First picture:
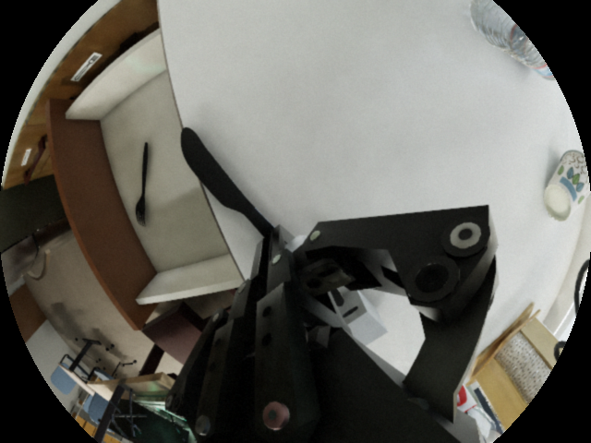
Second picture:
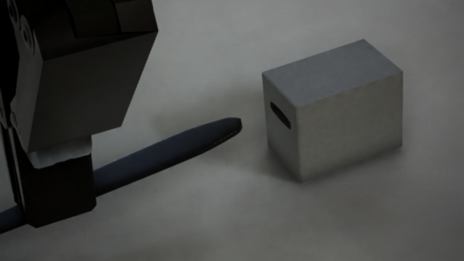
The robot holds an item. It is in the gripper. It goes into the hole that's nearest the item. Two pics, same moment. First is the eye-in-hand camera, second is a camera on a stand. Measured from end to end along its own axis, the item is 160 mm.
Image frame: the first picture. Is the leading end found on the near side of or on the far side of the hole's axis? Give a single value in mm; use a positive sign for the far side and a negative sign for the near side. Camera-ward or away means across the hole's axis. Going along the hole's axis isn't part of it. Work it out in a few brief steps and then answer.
The first picture: leading end at [341, 304], hole at [350, 312]
The second picture: leading end at [241, 121], hole at [280, 115]
Let g be the gap along the axis, d the offset away from the first picture's camera, and s the offset downward in the first picture
s ≈ 0.1 mm
In the first picture it looks 8.2 mm out along the axis: 0.71 g + 0.7 d = 8.2
In the second picture it looks -2.1 mm across the axis (down is positive): 0.95 d + 0.31 s = -2.1
Solving: g = 13.8 mm, d = -2.2 mm
Answer: -2.2
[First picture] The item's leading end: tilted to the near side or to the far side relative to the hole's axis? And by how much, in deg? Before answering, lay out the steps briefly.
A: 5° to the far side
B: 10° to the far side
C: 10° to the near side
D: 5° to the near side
Leading end at [341, 304]
50 mm back along its center line: [295, 260]
If it were straight, that would be at [296, 262]
The difference has a component of 2.6 px to the far side
At about 0.65 px/mm, that's 2.6 / 0.65 = 4.0 mm
Its tail end leans asin(4.0 / 50) = 5° that way, so its leading end points to the near side
Answer: D
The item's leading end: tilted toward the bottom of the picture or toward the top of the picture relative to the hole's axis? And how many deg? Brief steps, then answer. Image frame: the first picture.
Leading end at [341, 304]
50 mm back along its center line: [295, 260]
If it were straight, that would be at [296, 262]
The difference has a component of 1.3 px toward the top of the picture
At about 1.61 px/mm, that's 1.3 / 1.61 = 0.8 mm
Its tail end leans asin(0.8 / 50) = 1° that way, so its leading end points toward the bottom of the picture
Answer: 1° down
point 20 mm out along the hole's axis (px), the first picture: [335, 299]
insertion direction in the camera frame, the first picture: [0.66, 0.70, 0.27]
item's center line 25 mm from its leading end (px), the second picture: [170, 152]
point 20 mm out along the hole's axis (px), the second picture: [224, 134]
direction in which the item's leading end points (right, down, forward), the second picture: [0.89, -0.38, 0.26]
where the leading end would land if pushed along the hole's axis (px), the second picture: [279, 108]
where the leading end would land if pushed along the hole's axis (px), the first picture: [351, 313]
